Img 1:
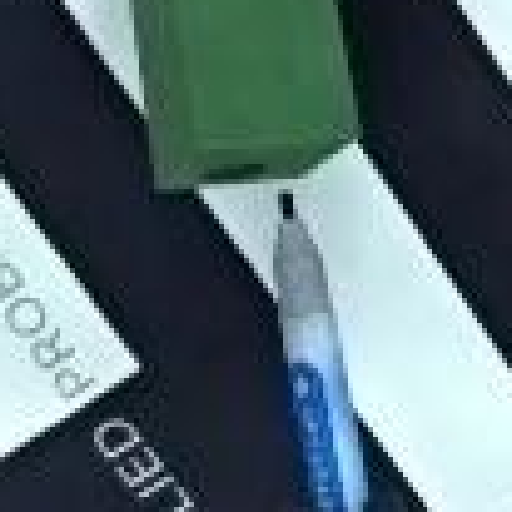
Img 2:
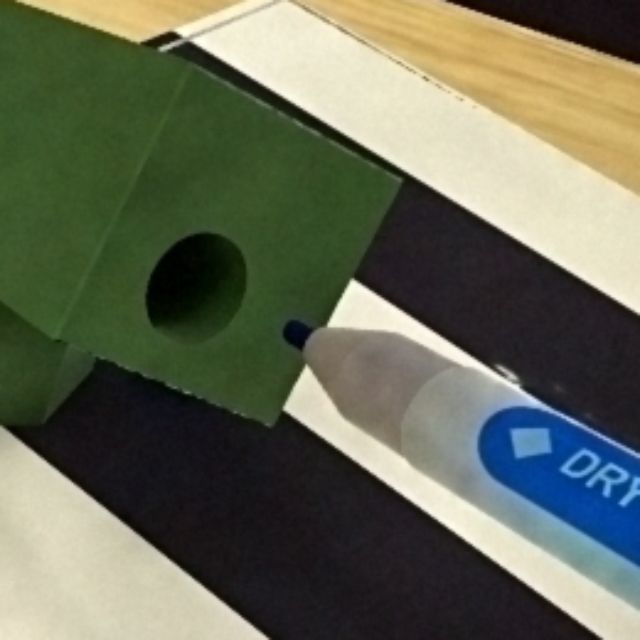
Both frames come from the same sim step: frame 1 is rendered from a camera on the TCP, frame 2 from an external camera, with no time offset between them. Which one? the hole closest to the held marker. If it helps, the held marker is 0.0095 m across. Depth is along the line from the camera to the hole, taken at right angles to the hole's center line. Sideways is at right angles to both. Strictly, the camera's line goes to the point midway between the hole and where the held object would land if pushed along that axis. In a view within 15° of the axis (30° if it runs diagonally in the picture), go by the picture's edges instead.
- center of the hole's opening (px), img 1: [234, 172]
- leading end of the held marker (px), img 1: [284, 191]
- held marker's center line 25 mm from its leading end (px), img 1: [311, 332]
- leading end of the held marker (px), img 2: [289, 328]
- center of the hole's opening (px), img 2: [197, 289]
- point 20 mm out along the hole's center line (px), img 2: [326, 364]
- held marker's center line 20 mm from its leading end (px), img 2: [430, 410]
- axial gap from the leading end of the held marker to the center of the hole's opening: 4.1 mm
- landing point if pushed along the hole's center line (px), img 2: [264, 314]
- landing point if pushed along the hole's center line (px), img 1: [280, 168]
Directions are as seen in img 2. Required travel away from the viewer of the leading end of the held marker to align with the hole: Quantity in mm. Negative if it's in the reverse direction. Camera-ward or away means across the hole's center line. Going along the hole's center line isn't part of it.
-8.4
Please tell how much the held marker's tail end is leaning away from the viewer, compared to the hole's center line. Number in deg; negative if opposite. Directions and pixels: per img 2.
1
